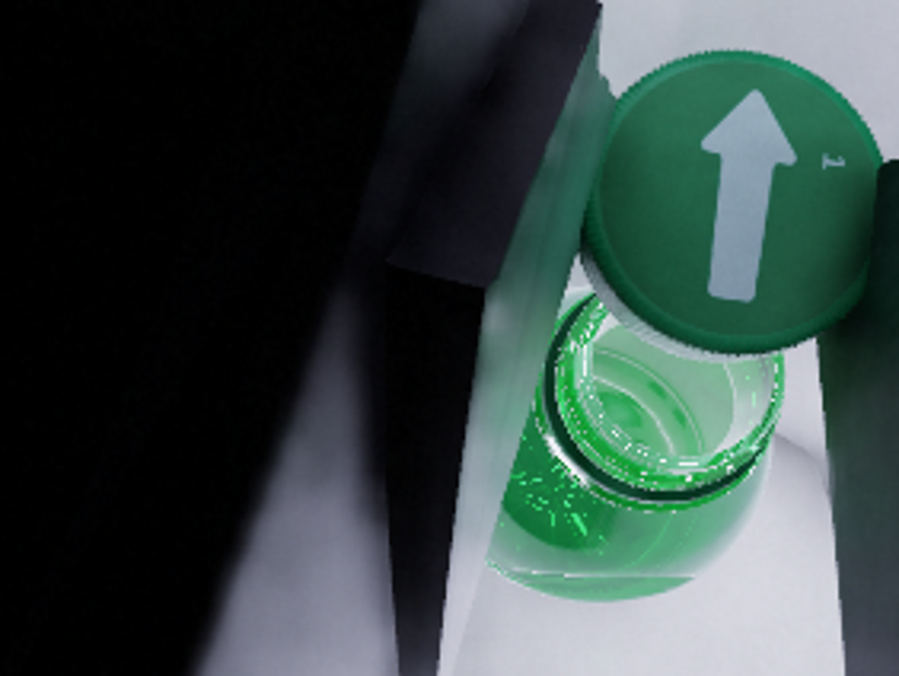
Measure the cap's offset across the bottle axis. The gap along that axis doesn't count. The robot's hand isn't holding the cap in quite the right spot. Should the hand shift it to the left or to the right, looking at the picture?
It should shift it to the right.
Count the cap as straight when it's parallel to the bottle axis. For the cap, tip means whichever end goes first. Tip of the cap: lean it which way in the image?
Left
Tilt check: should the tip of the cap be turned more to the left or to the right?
left
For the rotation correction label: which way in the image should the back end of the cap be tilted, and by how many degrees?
Right, 4°
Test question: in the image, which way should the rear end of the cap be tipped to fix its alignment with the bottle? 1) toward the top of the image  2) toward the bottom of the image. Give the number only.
1
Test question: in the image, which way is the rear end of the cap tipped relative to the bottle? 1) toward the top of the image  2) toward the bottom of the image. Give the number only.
2
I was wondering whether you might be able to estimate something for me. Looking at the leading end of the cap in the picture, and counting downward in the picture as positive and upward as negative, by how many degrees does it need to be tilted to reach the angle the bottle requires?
+12°
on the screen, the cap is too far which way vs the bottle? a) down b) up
b
